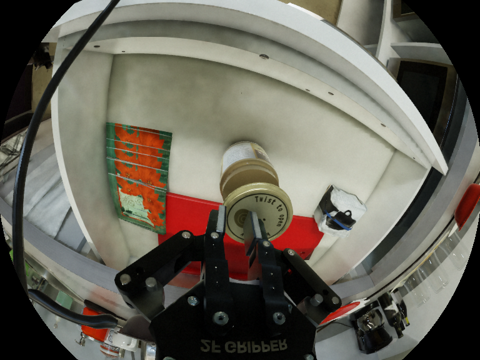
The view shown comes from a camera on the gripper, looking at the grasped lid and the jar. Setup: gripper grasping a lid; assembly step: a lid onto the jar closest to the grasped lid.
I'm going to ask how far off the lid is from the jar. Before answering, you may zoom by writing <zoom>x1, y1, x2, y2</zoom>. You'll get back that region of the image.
<zoom>210, 140, 320, 250</zoom>
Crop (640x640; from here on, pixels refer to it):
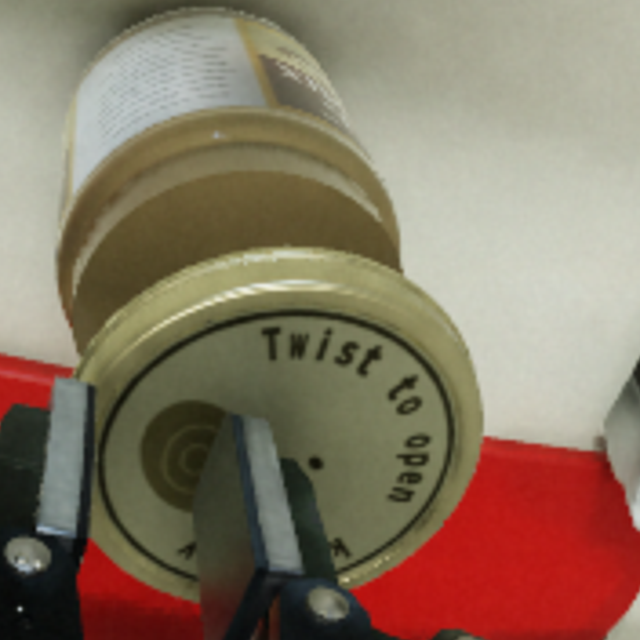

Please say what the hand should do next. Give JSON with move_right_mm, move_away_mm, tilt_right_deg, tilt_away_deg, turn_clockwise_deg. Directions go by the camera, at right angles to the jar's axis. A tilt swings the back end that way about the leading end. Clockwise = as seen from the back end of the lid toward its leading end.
{"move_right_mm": -1.1, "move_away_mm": -2.8, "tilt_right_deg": 0, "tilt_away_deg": 6, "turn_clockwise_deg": 0}
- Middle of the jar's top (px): (241, 320)
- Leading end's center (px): (272, 435)
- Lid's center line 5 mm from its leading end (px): (276, 452)
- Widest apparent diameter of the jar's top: 338 px
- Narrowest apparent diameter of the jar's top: 269 px
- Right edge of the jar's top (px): (407, 283)
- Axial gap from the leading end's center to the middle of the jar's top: 30 mm
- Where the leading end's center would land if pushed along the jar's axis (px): (249, 330)
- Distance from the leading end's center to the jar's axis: 3 mm
